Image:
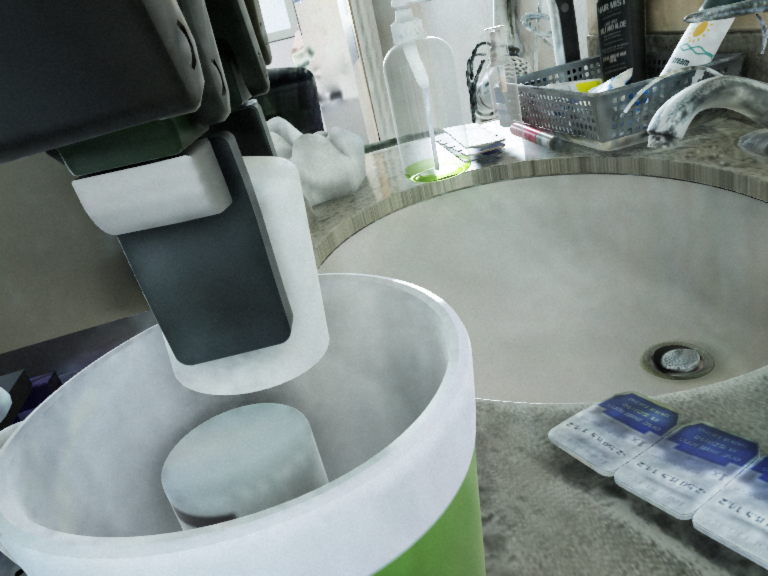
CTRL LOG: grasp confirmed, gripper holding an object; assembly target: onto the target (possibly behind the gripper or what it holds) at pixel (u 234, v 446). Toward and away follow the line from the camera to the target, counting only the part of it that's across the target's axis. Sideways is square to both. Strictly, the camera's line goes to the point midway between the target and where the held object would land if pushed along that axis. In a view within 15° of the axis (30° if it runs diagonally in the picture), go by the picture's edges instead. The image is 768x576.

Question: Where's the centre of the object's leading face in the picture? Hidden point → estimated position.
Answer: [252, 351]
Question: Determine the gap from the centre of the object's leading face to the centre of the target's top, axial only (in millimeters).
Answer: 19.4
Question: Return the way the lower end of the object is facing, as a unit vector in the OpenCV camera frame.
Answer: [0.11, 0.91, 0.41]
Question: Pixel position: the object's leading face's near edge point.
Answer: [269, 388]
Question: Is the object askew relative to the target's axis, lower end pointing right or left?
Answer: left
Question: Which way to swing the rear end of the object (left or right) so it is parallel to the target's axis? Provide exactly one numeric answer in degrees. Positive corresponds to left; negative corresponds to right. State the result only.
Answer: 6
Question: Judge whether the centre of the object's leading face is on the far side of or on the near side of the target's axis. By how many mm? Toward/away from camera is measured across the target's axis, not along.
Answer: 2.6 mm to the far side
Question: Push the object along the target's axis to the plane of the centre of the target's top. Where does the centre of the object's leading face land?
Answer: [277, 421]
